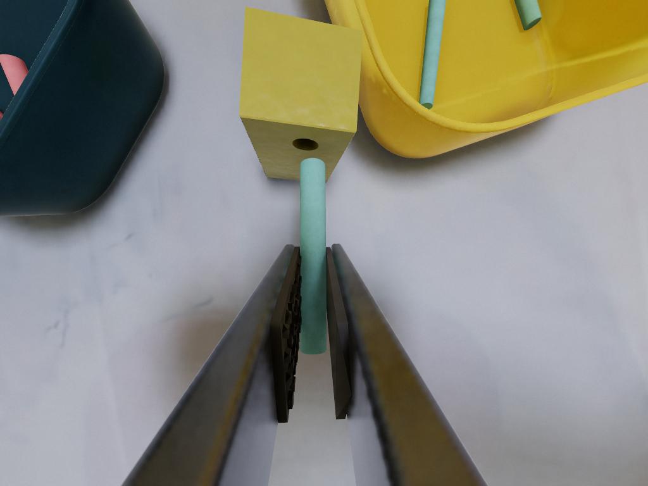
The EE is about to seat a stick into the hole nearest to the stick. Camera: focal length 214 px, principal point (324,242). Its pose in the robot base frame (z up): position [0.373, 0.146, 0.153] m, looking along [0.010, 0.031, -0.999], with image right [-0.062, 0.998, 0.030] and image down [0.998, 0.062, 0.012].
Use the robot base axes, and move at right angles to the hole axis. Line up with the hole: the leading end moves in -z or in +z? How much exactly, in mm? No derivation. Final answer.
-z, 1.7 mm
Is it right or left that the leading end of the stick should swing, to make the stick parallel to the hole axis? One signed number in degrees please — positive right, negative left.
3
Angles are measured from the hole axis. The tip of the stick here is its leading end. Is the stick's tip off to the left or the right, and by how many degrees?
The left, 3°
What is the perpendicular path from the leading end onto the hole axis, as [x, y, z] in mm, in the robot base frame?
[0.0, -3.7, -1.7]
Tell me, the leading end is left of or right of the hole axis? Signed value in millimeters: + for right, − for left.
3.6
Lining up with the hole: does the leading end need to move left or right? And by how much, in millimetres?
left, 3.6 mm
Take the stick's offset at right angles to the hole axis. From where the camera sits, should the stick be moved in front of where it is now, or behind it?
behind
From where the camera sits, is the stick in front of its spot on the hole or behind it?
in front
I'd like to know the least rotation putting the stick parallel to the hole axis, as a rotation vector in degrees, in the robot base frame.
[0, 13, -4]
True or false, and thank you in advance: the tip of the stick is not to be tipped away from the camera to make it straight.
True
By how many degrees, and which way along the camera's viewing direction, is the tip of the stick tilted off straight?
13° away from the camera
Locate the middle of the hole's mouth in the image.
(305,144)
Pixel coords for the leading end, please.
(312,164)
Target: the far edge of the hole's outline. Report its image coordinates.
(305,150)
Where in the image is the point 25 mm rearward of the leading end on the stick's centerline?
(312,221)
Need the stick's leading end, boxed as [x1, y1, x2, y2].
[299, 157, 325, 171]
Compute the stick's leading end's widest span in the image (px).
25 px
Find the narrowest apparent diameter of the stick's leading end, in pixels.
14 px
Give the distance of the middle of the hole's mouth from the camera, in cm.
10.2 cm
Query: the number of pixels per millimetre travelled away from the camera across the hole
1.0
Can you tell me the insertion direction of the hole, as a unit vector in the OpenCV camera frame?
[0.06, -1.00, -0.01]
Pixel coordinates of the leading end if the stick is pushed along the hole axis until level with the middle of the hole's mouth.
(313,143)
